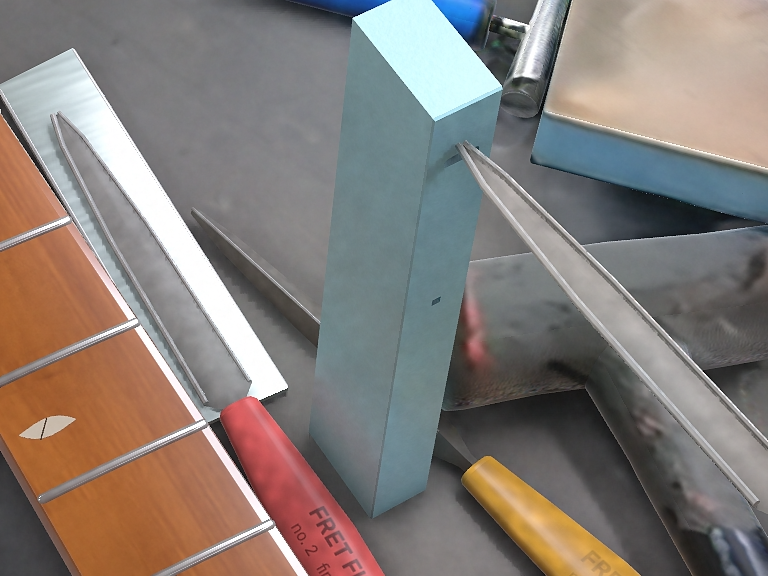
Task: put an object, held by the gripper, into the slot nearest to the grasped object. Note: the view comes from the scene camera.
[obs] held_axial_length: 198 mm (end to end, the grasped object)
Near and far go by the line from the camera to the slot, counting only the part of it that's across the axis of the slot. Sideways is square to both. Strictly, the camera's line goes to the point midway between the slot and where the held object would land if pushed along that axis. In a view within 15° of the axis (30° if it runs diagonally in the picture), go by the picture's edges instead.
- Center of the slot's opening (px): (461,155)
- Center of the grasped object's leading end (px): (460,143)
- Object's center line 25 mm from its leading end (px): (536,226)
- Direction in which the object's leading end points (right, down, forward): [-0.56, -0.66, 0.51]

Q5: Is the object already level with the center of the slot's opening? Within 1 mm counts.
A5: Yes
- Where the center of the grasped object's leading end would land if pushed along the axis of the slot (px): (459,142)

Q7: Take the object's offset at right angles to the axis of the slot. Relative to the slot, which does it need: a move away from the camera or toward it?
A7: away

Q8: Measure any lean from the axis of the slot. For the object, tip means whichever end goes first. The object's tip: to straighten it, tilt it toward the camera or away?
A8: Toward, by 5°.

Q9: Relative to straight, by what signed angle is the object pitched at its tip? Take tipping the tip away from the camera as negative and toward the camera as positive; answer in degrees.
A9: -5°

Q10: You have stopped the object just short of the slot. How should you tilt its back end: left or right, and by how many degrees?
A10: Left, 3°

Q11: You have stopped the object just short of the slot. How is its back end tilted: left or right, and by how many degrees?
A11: Right, 3°
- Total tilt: 6°
